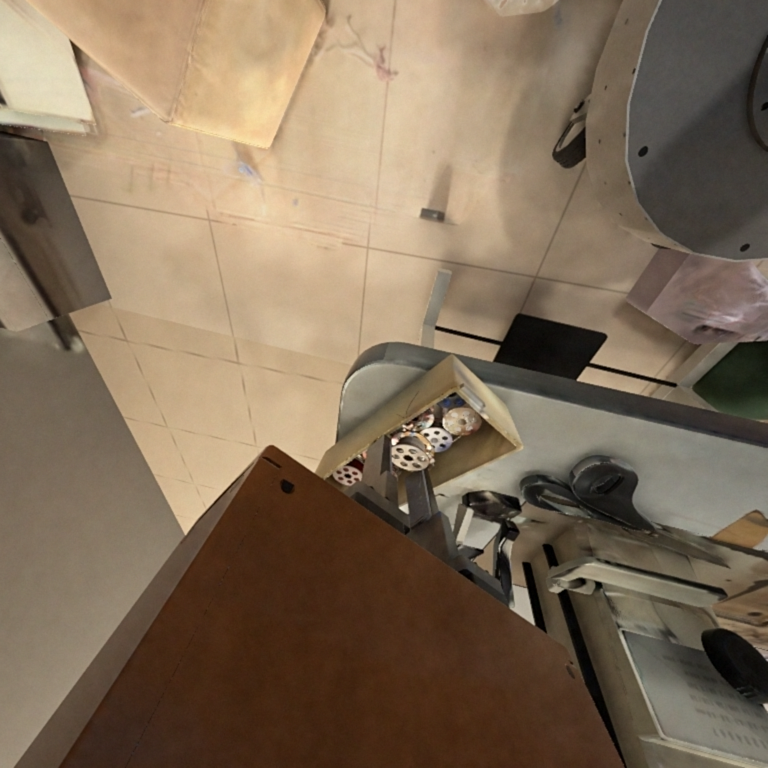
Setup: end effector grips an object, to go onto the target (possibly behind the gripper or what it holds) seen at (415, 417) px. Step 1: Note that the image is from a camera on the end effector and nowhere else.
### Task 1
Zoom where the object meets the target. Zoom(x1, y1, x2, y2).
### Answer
zoom(360, 390, 460, 490)
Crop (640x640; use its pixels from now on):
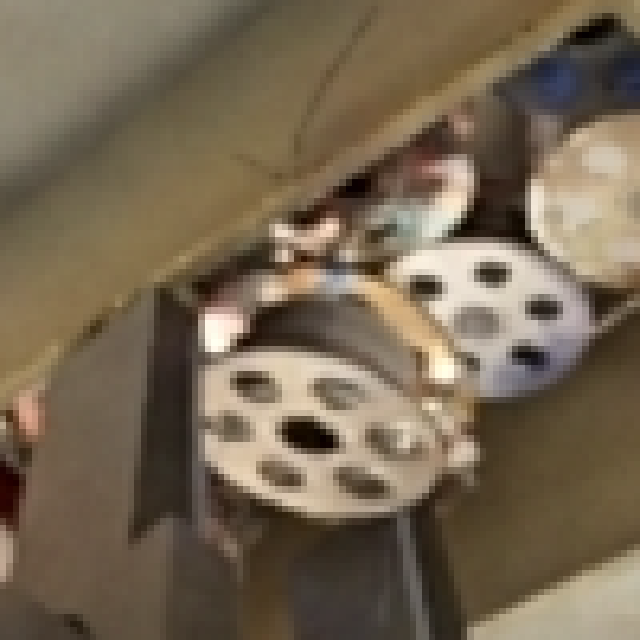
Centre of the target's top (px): (352, 175)
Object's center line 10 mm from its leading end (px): (309, 427)
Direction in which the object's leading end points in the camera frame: [0.27, -0.64, 0.72]
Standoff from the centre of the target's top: 23.4 mm
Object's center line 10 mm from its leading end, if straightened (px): (321, 422)
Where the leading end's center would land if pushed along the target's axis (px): (346, 188)
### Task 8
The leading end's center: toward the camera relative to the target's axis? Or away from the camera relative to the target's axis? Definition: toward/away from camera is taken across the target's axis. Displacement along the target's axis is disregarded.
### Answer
Away
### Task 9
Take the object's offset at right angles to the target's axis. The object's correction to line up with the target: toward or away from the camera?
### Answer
Toward
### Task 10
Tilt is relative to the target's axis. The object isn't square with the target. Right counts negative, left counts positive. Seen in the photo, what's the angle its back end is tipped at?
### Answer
6.4°
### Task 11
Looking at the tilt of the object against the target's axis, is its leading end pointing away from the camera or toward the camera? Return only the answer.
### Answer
Toward
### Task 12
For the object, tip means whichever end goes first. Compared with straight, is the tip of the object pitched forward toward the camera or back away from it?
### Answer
The tip is pitched forward toward the camera.
